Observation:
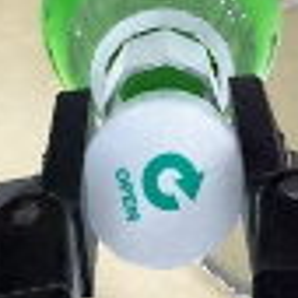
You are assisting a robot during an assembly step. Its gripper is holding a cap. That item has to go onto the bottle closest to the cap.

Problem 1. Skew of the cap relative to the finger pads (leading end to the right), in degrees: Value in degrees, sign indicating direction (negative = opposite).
0
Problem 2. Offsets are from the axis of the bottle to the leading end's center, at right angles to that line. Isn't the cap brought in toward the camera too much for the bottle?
No
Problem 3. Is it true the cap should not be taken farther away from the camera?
Yes
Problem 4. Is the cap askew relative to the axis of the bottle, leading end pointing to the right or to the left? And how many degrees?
right, 1 degree
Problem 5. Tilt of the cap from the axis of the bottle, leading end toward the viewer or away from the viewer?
away
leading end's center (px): [165, 165]
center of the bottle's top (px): [163, 113]
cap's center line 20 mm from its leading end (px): [163, 182]
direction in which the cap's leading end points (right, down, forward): [-0.02, 0.12, 0.99]
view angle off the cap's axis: 8 degrees
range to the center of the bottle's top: 18.1 cm
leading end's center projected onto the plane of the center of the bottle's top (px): [165, 143]
